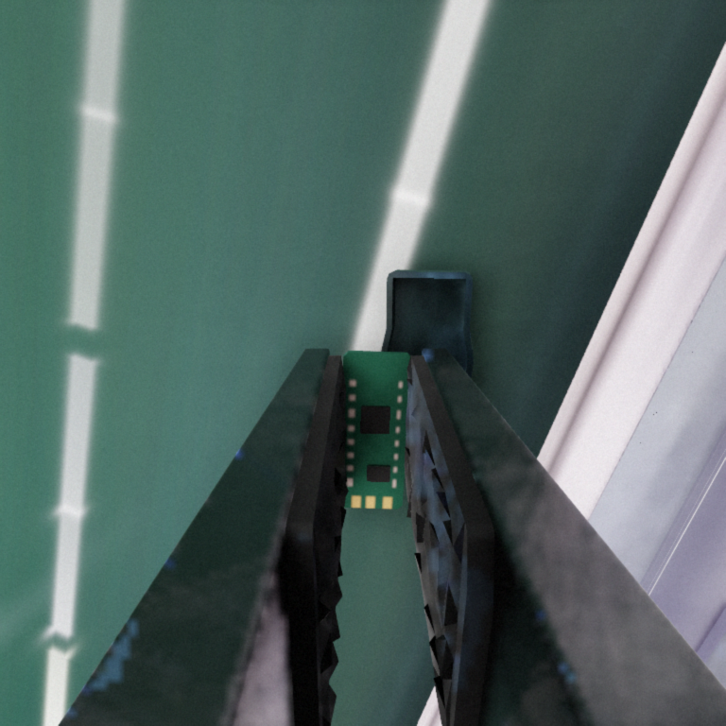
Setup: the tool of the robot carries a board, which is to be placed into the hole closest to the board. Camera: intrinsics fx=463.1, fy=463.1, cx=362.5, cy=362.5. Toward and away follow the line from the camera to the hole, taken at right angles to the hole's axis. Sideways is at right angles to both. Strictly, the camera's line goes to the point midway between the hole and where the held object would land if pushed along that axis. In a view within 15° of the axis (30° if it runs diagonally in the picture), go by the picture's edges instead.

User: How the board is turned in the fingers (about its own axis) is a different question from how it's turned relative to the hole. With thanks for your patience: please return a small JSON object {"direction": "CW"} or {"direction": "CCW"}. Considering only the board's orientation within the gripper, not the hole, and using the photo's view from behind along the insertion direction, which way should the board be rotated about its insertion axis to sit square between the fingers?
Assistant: {"direction": "CCW"}
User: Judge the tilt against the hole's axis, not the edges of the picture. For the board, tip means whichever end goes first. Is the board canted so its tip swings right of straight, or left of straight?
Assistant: Left
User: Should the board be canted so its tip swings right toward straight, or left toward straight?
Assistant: Right
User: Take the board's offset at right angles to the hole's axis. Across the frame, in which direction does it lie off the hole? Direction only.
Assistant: left
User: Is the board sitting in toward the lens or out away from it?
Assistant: out
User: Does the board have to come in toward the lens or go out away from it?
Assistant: in
